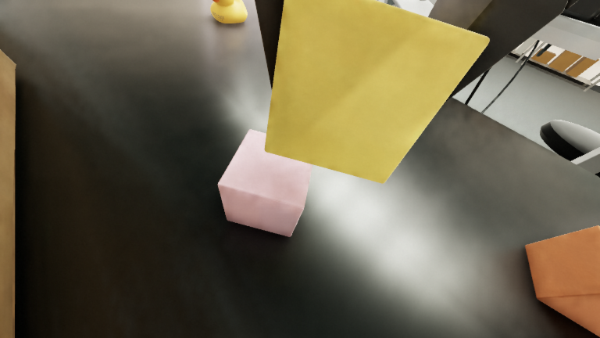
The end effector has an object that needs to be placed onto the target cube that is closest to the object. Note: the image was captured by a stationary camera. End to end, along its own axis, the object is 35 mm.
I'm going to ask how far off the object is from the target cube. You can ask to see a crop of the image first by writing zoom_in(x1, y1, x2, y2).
zoom_in(120, 0, 440, 320)
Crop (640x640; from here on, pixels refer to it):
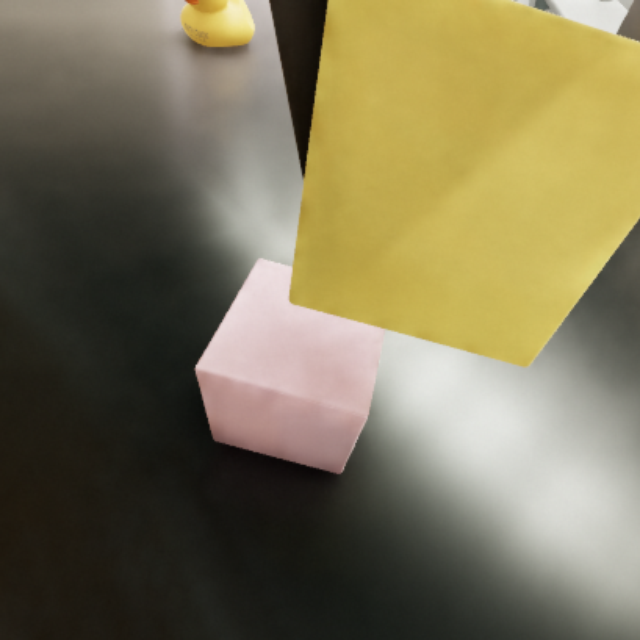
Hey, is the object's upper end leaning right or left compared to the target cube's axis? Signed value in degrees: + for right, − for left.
1
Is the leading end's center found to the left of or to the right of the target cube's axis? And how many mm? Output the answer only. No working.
Right, 18 mm
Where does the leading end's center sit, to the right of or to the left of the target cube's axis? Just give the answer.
Right
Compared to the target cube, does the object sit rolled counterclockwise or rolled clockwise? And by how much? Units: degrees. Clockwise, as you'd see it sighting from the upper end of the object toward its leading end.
Counterclockwise, 1°
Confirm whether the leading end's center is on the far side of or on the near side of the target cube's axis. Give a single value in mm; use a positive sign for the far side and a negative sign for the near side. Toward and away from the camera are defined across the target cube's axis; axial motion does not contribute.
-2
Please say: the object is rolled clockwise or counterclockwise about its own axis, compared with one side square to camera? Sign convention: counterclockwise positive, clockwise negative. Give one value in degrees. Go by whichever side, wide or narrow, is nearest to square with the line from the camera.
9
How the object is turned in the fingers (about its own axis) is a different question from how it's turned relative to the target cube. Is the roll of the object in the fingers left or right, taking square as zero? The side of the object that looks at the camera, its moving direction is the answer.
Right
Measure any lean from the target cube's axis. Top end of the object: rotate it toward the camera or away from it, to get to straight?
Toward
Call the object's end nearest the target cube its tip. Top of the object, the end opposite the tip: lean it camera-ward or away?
Camera-ward
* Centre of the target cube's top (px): [306, 326]
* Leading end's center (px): [412, 276]
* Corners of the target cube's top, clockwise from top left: [258, 255], [393, 293], [369, 417], [190, 369]
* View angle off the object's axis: 62°
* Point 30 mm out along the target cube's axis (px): [321, 206]
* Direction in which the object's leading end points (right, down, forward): [-0.23, 0.74, 0.64]
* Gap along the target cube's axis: 22 mm
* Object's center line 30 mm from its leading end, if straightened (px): [491, 80]
